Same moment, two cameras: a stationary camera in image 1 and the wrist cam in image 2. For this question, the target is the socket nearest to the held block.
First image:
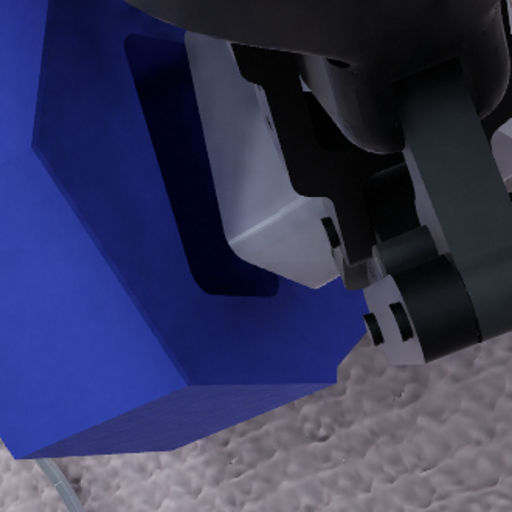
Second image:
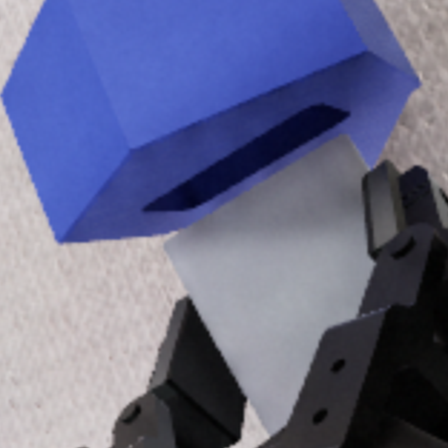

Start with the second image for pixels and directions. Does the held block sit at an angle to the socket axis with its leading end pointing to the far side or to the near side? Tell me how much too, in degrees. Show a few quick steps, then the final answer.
If it were straight, the held block would be seen about 79° from end-on
It's seen about 76° from end-on
Its tail end leans 79 - 76 = 3° to the near side, so its leading end points to the far side
So: far side, 3°
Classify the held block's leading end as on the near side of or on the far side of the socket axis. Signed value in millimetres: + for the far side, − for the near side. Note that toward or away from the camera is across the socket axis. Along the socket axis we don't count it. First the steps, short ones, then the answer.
The second image: leading end at (262, 198), socket at (246, 162)
The first image: leading end at (253, 157), socket at (202, 166)
Let g be the gap along the axis, d the offset away from the second image's camera, and s the offset to the right in the second image
s ≈ -0.5 mm
In the second image it looks 9.3 mm out along the axis: 0.97 g + 0.23 d = 9.3
In the first image it looks 2.7 mm across the axis (down is positive): 0.65 d - 0.76 s = 2.7
Solving: g = 8.7 mm, d = 3.6 mm
So: 3.6
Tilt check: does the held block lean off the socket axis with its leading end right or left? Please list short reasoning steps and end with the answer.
Leading end at (262, 198)
30 mm back along its center line: (326, 307)
If it were straight, that would be at (318, 312)
The difference has a component of 9.4 px right
At about 4.35 px/mm, that's 9.4 / 4.35 = 2.2 mm
Its tail end leans asin(2.2 / 30) = 4° that way, so its leading end points left
So: left
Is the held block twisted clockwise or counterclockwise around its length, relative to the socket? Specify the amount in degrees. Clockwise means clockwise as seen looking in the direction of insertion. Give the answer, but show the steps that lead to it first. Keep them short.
Across its leading end, its midline runs from (174, 251) to (351, 144)
Matched to the socket, that would run from (186, 252) to (345, 139)
So it's rolled about 16° clockwise
So: clockwise, 16°
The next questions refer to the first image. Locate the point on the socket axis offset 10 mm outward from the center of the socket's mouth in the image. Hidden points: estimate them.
(246, 143)
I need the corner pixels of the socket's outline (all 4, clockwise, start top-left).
(118, 30), (207, 47), (284, 297), (197, 294)
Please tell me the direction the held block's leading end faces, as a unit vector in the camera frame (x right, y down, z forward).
[-0.68, 0.42, 0.60]
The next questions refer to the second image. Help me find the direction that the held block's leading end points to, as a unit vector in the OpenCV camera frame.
[-0.50, -0.83, 0.25]
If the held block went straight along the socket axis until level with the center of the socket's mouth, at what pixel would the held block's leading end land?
(246, 166)
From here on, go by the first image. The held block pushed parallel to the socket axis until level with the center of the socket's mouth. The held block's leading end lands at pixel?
(215, 176)
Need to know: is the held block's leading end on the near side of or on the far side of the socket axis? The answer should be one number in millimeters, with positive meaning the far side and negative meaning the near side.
2.5
